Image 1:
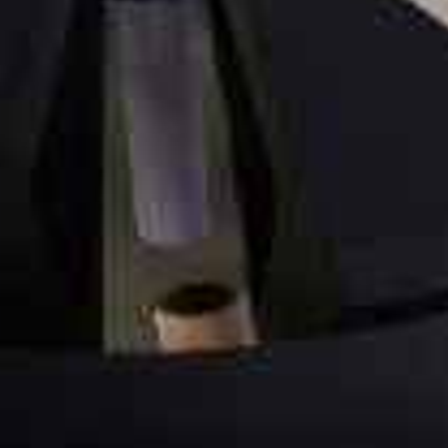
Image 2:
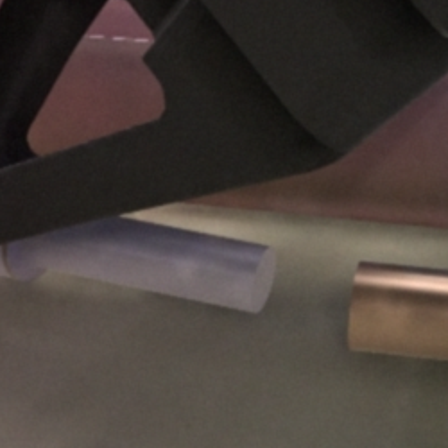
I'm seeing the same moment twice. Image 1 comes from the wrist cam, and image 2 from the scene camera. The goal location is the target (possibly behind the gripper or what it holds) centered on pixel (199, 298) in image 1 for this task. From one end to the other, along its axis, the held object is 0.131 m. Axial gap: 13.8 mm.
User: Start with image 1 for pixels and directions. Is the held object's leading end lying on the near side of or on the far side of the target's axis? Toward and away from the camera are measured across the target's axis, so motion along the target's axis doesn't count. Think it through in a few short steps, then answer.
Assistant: Image 1: leading end at (173, 231), target at (199, 298)
Image 2: leading end at (264, 279), target at (356, 304)
Let g be the gap along the axis, d the offset away from image 1's camera, and s the offset to the right in image 1
s ≈ -1.9 mm
In image 1 it looks 10.8 mm out along the axis: 0.89 g + 0.47 d = 10.8
In image 2 it looks -2.3 mm across the axis (down is positive): 0.93 d - 0.36 s = -2.3
Solving: g = 13.8 mm, d = -3.2 mm
=> near side
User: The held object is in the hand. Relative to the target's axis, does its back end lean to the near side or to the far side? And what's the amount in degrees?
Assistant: 4 deg to the near side
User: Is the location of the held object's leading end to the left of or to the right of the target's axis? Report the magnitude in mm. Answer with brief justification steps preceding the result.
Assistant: Leading end at (173, 231), target at (199, 298)
Gap along the axis ≈ 13.8 mm
Pushed straight in, it lands at (188, 309)
Its miss has a component of 13.3 px left
Scale that way ≈ 7.04 px/mm
Offset = 13.3 / 7.04 = 1.9 mm
=> 1.9 mm left
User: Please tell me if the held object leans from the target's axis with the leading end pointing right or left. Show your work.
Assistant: Leading end at (173, 231)
30 mm back along its center line: (158, 40)
If it were straight, that would be at (143, 39)
The difference has a component of 14.7 px right
At about 7.41 px/mm, that's 14.7 / 7.41 = 2.0 mm
Its back end leans asin(2.0 / 30) = 4° that way, so its leading end points left
=> left
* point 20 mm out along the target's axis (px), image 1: (179, 185)
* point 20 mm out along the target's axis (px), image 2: (227, 291)
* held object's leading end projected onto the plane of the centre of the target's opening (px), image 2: (355, 288)
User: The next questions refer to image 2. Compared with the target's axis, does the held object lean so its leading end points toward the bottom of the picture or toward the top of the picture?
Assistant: down
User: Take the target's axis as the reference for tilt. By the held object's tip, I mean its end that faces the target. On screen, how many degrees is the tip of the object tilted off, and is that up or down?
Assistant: 5°, down
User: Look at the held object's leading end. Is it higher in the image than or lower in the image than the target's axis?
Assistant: higher
